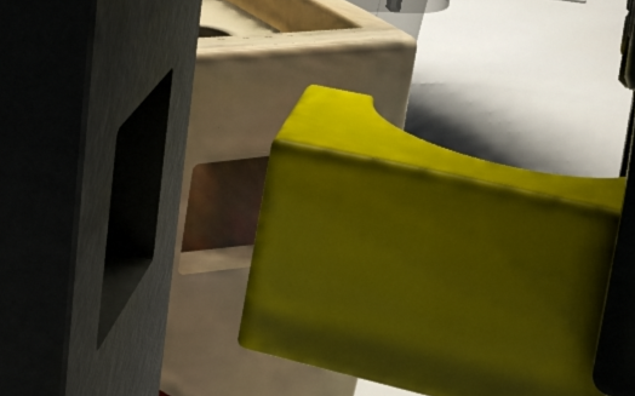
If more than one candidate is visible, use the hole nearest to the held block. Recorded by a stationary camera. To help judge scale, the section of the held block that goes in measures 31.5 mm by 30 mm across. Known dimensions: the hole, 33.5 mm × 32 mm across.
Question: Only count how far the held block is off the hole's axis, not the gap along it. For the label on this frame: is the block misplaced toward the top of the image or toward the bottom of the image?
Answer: Top
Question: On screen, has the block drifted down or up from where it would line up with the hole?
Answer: Up
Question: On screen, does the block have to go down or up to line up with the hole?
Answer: Down
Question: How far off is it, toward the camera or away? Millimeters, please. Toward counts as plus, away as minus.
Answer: -4.0 mm
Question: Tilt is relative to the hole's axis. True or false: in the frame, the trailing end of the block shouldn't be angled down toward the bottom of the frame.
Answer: True
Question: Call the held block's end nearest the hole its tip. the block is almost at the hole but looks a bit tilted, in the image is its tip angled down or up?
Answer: its tip is angled up.
